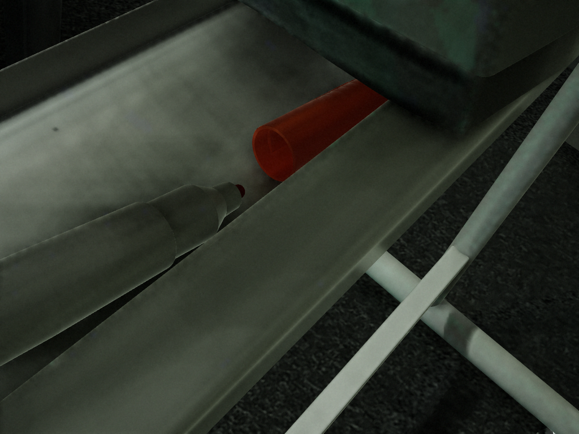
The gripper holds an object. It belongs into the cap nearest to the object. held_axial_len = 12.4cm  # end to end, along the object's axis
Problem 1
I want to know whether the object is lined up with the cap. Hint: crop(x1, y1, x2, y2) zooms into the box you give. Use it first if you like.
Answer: crop(90, 40, 350, 300)
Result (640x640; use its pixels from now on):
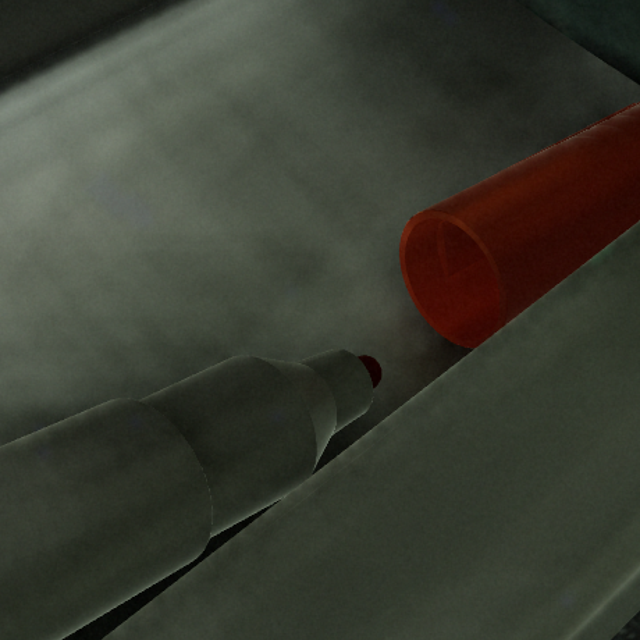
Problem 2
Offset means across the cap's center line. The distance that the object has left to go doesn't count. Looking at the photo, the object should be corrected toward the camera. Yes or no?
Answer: No
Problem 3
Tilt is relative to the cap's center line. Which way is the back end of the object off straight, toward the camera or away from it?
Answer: Toward the camera, by 8°.
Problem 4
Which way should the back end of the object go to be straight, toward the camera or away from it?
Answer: Away from the camera, by 8°.
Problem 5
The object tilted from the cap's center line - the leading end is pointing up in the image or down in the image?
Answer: Down
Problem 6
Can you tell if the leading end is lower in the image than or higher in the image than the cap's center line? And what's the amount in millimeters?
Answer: Lower, 4.0 mm
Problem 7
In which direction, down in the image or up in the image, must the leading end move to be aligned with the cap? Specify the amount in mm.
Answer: Up, 4.0 mm
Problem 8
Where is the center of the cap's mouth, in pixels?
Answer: (451, 280)
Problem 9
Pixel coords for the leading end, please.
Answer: (374, 367)
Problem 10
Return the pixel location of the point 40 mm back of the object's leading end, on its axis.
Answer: (61, 525)
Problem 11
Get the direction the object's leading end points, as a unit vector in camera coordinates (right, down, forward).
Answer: [0.61, -0.36, 0.70]
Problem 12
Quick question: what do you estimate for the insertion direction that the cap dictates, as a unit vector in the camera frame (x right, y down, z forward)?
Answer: [0.68, -0.43, 0.59]
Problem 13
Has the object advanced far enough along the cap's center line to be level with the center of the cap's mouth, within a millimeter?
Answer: No
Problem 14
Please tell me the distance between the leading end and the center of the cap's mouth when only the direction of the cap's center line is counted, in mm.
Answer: 16.5 mm
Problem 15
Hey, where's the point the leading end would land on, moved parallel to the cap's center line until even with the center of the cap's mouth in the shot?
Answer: (487, 303)
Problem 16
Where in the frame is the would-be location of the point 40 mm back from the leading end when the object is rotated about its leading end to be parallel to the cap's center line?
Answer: (44, 556)
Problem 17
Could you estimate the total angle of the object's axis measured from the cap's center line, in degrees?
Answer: 8°
